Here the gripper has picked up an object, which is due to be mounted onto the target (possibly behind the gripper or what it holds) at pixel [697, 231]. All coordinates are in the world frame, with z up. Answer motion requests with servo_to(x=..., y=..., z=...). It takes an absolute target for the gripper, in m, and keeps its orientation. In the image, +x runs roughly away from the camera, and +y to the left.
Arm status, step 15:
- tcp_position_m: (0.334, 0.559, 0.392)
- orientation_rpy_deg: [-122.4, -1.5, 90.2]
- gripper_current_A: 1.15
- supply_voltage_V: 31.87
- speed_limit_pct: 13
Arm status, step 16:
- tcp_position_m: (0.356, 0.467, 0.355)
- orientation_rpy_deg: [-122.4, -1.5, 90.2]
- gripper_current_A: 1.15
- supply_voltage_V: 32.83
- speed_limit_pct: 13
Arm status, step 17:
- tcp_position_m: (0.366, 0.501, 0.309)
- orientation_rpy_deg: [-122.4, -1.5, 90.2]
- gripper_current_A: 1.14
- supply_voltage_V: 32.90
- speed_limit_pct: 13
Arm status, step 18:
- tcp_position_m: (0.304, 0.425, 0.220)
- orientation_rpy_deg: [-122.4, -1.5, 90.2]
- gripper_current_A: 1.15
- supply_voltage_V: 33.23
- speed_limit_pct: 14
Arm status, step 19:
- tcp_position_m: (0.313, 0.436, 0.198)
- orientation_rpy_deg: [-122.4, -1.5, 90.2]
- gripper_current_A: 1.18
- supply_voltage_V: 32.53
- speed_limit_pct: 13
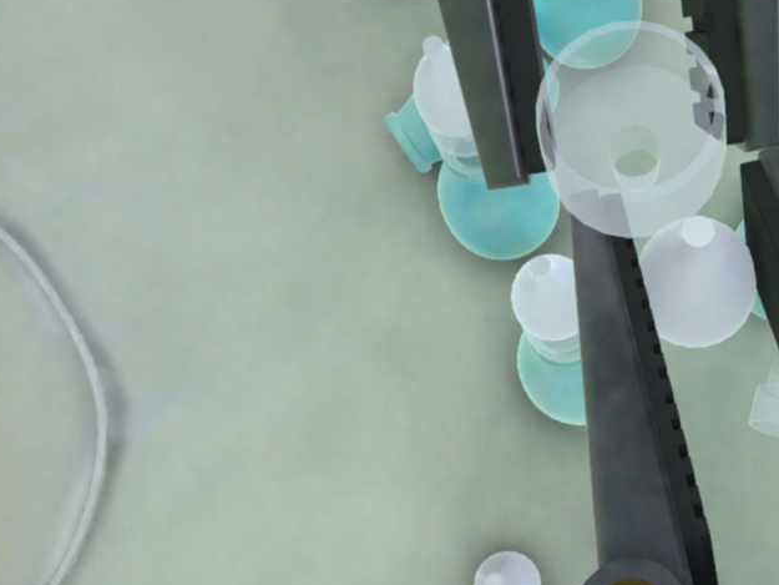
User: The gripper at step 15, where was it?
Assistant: (0.334, 0.559, 0.392)

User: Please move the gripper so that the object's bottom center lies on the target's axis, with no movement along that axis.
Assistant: servo_to(x=0.312, y=0.428, z=0.198)
